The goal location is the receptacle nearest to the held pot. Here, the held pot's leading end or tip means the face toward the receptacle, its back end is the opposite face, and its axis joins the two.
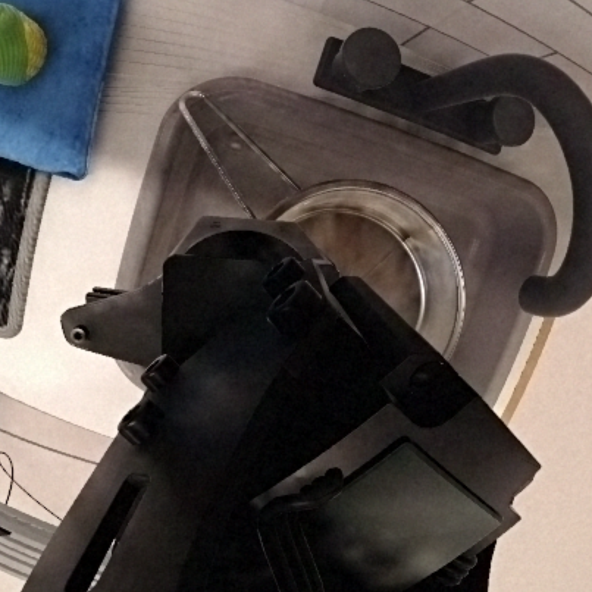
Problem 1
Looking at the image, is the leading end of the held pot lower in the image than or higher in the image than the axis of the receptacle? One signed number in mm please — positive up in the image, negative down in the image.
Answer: +9.2
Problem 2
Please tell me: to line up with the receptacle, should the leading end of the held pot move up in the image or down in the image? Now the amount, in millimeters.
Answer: 9.2 mm down
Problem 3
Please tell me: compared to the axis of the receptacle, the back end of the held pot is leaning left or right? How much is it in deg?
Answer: 1 degree right
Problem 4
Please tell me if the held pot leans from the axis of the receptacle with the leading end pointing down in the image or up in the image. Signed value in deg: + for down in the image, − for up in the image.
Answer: +17
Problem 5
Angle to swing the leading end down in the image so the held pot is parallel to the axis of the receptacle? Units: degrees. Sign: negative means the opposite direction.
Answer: -17
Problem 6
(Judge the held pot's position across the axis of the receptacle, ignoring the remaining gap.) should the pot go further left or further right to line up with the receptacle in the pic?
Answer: further right
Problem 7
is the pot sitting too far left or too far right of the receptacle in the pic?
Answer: too far left
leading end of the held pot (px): (339, 299)
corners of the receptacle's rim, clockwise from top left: (195, 75), (559, 207), (470, 438), (111, 371)
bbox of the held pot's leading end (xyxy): [243, 207, 425, 391]
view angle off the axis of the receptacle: 25 degrees
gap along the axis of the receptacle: 29.3 mm
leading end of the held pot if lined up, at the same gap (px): (376, 315)
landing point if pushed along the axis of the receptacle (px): (325, 282)
